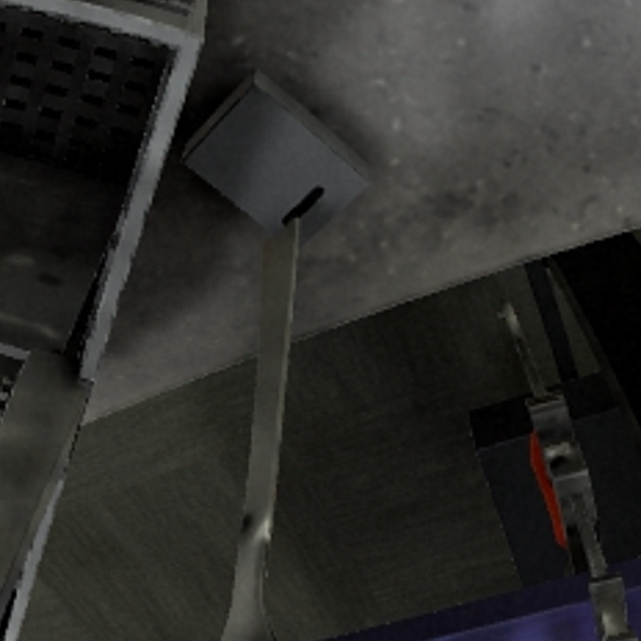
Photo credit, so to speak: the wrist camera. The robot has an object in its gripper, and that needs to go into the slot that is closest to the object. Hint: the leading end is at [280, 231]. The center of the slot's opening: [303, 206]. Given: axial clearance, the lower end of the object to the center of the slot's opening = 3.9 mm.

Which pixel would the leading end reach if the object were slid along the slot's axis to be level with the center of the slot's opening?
[280, 226]

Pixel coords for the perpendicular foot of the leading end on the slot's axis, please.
[303, 211]

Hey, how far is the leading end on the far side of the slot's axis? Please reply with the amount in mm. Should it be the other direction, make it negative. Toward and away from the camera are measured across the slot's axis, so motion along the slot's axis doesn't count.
+6

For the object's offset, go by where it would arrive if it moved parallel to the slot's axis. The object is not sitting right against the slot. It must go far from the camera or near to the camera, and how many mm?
Near to the camera, by 6 mm.

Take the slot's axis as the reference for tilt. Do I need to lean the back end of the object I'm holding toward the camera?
Yes.

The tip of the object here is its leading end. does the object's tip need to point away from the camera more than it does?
yes

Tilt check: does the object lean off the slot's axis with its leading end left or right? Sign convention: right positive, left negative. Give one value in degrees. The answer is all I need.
0

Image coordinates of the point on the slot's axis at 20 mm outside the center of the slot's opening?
[304, 235]

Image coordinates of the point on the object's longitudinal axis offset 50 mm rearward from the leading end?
[278, 374]

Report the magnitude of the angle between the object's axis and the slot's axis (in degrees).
18°
